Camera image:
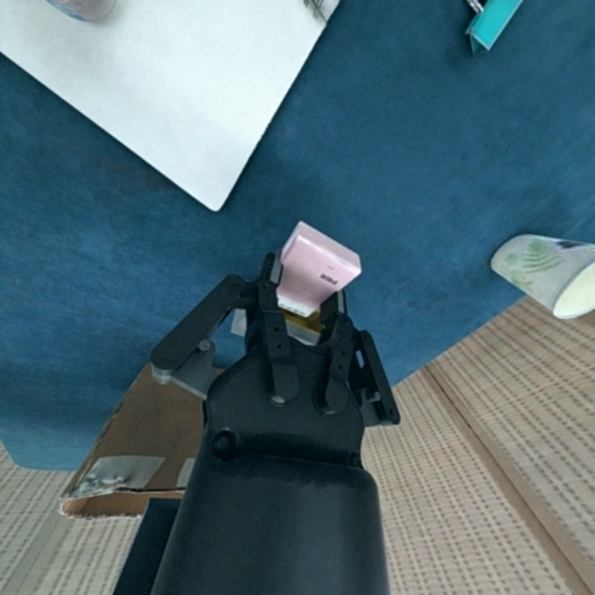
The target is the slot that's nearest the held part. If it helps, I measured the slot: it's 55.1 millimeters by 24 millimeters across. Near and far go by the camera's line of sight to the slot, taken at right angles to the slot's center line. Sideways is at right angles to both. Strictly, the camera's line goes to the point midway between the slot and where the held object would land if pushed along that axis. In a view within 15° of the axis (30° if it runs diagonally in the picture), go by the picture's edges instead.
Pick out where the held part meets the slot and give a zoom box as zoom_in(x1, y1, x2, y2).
zoom_in(170, 210, 350, 390)
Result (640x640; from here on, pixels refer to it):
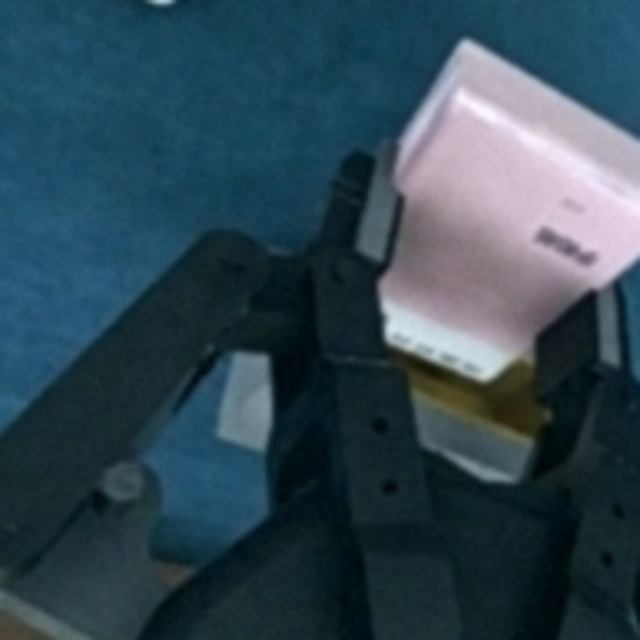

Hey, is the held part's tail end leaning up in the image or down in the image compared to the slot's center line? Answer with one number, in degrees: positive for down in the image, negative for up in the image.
-6

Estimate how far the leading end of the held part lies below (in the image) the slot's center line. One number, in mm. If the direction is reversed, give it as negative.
-22.3

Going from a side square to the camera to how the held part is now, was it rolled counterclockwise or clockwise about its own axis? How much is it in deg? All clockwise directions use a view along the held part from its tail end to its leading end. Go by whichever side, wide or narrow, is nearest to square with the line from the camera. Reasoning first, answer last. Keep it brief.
Across its leading end, its midline runs from (320, 284) to (487, 356)
Square to the camera, that would run from (336, 260) to (478, 383)
So it's rolled about 23° counterclockwise
Final answer: counterclockwise, 23°

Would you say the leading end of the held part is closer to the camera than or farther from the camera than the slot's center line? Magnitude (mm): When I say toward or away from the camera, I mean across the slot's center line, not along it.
closer, 10.9 mm

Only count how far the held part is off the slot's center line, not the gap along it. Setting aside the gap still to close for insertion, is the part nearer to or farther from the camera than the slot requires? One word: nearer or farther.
nearer

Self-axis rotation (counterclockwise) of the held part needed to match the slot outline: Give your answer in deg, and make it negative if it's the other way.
2

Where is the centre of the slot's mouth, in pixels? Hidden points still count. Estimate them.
(472, 374)

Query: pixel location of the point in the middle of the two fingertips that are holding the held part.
(480, 233)

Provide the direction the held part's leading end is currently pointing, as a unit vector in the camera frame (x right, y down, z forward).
[-0.49, 0.52, 0.70]

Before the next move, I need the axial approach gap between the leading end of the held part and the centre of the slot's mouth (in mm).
3.5 mm

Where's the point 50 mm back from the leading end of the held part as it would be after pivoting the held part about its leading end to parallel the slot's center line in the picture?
(523, 223)

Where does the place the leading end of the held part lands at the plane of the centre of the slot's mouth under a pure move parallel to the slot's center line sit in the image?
(401, 327)
